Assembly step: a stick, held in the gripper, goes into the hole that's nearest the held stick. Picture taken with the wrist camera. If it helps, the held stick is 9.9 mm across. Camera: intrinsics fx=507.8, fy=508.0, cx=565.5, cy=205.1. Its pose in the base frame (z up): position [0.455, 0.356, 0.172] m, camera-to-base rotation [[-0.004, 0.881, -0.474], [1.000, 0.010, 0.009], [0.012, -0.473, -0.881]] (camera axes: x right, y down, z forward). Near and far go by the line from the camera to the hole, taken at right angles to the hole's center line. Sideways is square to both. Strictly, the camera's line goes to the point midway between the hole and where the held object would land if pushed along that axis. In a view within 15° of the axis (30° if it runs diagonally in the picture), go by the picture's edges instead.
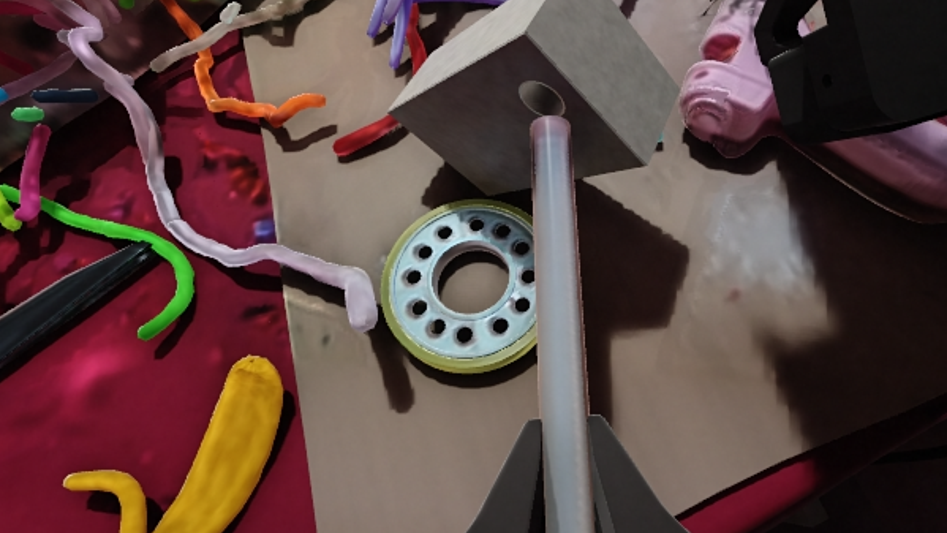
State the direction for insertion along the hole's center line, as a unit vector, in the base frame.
[-0.92, 0.40, 0.00]
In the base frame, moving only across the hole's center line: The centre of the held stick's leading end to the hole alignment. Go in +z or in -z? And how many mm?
+z, 2.4 mm
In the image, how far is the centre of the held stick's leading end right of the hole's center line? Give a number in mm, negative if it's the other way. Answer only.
5.1
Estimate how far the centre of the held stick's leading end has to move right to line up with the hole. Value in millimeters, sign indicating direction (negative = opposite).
-5.1
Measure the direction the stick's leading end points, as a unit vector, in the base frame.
[-0.99, -0.06, 0.09]
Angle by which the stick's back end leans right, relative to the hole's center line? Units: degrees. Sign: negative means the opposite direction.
27
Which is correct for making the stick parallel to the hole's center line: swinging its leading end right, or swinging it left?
right
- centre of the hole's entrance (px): (541,100)
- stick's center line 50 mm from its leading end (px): (560,329)
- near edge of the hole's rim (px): (548,87)
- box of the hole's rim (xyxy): [521, 82, 562, 116]
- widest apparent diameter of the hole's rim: 47 px
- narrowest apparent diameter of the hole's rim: 27 px
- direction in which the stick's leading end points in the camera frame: [-0.05, -0.92, 0.39]
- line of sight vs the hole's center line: 55°
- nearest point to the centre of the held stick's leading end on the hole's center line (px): (533,114)
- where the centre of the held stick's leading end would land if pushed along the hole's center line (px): (558,112)
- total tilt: 27°
